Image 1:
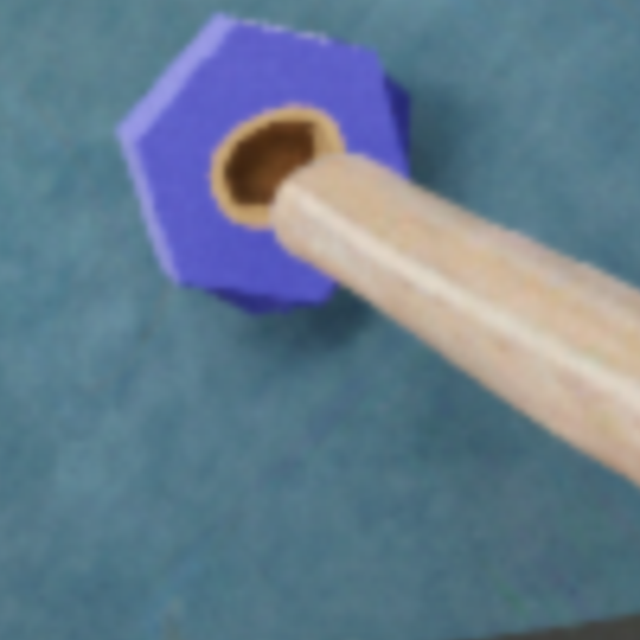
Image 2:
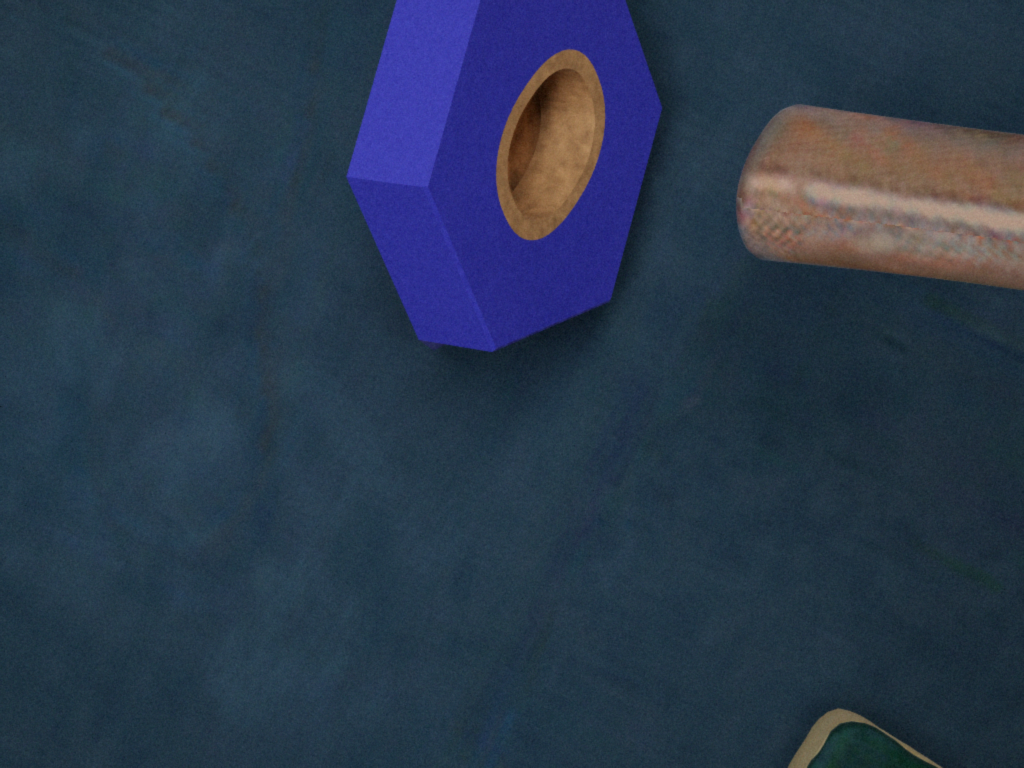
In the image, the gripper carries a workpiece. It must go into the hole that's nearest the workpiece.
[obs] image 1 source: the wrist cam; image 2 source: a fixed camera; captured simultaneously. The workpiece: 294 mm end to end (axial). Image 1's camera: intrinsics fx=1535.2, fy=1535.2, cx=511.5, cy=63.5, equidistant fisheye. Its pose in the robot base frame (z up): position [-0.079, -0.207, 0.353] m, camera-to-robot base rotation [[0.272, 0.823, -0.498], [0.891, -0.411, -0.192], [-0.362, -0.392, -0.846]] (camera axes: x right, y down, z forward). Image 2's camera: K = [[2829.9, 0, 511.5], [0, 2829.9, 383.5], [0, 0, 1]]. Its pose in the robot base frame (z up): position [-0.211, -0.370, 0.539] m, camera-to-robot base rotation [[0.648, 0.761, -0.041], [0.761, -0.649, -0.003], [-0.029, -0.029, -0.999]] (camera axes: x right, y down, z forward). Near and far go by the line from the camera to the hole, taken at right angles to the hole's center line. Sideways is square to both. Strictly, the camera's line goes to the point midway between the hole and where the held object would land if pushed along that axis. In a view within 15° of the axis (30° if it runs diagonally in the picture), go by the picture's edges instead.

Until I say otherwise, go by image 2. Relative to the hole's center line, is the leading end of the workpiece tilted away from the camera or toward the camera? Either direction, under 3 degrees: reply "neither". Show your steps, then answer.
Leading end at (771, 180)
30 mm back along its center line: (939, 202)
If it were straight, that would be at (939, 200)
The difference has a component of 0.2 px toward the camera
At about 2.68 px/mm, that's 0.2 / 2.68 = 0.1 mm
Its back end leans asin(0.1 / 30) = 0° that way
Answer: neither
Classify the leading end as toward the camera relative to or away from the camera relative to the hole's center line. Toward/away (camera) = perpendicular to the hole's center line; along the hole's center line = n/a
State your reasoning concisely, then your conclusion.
Image 2: leading end at (771, 180), hole at (552, 144)
Image 1: leading end at (326, 204), hole at (279, 167)
Let g be the gap along the axis, d the offset away from image 2's camera, and s the offset downward in image 2
s ≈ 1.7 mm
In image 2 it looks 36.2 mm out along the axis: 0.84 g + 0.54 d = 36.2
In image 1 it looks 12.8 mm out along the axis: 0.39 g + 0.92 d + 0.05 s = 12.8
Solving: g = 47.0 mm, d = -6.1 mm
Answer: Toward
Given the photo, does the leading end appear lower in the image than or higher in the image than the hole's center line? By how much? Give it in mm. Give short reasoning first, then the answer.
Leading end at (771, 180), hole at (552, 144)
Gap along the axis ≈ 46.8 mm
Pushed straight in, it lands at (531, 152)
Its miss has a component of 9.7 px down in the image
Scale that way ≈ 5.82 px/mm
Offset = 9.7 / 5.82 = 1.7 mm
Answer: Lower, 1.7 mm
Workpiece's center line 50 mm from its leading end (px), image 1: (425, 262)
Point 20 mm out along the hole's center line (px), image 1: (308, 183)
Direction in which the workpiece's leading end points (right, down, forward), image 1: [-0.47, -0.14, 0.87]
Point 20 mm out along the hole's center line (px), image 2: (650, 156)
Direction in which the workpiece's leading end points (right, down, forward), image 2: [-0.83, -0.15, 0.54]
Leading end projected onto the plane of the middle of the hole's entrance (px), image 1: (255, 163)
